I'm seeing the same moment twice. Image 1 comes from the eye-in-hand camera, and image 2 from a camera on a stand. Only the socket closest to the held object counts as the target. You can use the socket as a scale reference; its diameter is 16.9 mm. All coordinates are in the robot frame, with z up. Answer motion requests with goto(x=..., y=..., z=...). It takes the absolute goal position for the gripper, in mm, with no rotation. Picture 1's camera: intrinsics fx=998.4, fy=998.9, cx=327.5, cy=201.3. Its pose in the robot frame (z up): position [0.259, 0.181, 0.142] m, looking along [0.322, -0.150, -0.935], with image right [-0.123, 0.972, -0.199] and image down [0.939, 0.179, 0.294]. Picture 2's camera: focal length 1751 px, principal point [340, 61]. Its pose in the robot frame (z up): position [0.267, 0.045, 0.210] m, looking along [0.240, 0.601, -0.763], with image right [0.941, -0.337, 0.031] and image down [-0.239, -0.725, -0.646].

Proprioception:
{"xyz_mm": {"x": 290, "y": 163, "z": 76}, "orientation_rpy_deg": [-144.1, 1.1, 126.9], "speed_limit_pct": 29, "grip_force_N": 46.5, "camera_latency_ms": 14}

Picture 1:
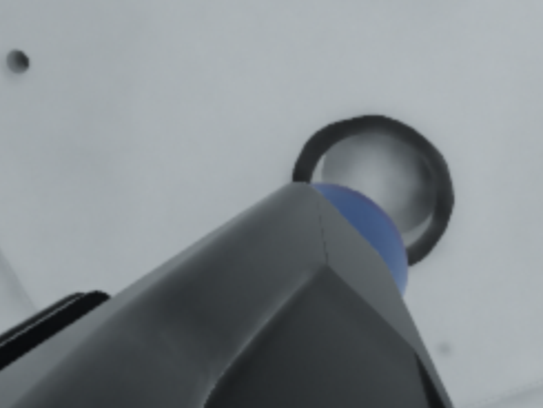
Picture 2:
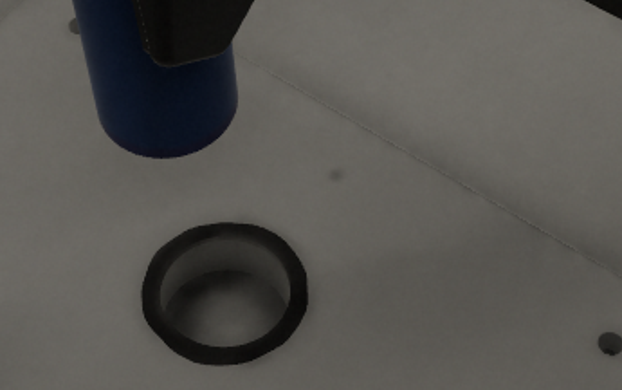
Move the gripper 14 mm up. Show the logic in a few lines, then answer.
Now at {"x": 290, "y": 163, "z": 76}
Move by {"x": 0, "y": 0, "z": 14}
x: 290 + 0 = 290
y: 163 + 0 = 163
z: 76 + 14 = 90
Answer: goto(x=290, y=163, z=90)
